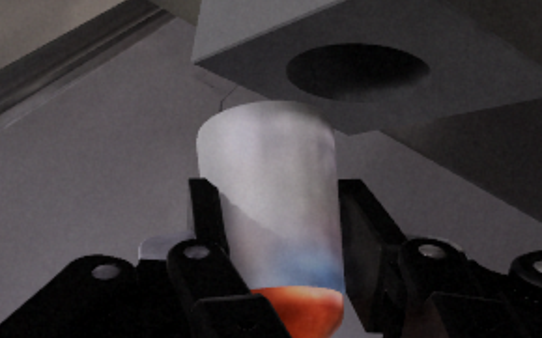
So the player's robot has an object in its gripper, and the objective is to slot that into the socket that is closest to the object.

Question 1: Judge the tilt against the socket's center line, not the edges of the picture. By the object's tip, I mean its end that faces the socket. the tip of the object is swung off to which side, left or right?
left
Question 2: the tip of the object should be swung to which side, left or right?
right
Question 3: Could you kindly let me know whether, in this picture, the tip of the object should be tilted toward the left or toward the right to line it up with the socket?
The tip should be tilted toward the right.
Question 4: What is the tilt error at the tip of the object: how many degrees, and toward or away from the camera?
7° away from the camera
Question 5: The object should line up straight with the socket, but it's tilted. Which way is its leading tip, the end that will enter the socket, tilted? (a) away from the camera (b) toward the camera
a
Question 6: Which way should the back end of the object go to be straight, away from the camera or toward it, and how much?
Away from the camera, 7 degrees.
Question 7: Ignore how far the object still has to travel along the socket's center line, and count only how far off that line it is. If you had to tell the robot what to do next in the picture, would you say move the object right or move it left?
I'd say move it right.
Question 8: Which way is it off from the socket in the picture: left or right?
Left
